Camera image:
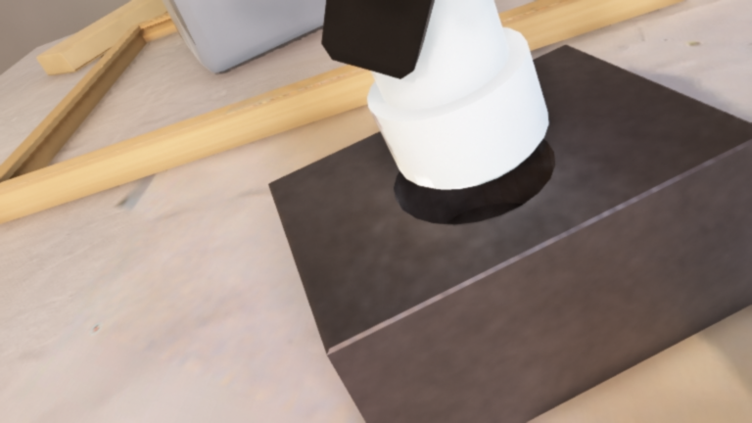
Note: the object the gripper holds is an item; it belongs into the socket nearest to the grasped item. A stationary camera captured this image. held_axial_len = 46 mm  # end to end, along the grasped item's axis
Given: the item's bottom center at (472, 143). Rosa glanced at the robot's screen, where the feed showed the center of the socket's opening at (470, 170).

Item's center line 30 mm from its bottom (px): (429, 31)
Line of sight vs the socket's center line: 57°
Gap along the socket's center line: 4.8 mm
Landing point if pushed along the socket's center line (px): (476, 159)
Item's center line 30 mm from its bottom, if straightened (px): (440, 25)

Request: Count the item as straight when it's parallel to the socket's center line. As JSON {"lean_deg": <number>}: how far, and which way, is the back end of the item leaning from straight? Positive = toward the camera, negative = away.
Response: {"lean_deg": 2}

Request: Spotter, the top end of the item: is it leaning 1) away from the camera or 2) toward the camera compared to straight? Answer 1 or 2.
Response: 2

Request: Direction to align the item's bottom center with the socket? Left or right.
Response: Left

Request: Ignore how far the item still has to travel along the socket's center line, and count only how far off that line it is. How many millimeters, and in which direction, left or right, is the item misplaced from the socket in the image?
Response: 2.0 mm, right

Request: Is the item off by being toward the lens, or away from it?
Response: Away from the lens, 4.2 mm.

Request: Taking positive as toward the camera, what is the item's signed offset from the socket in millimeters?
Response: -4.2 mm

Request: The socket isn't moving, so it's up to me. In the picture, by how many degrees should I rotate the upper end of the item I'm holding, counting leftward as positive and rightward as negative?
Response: -5°
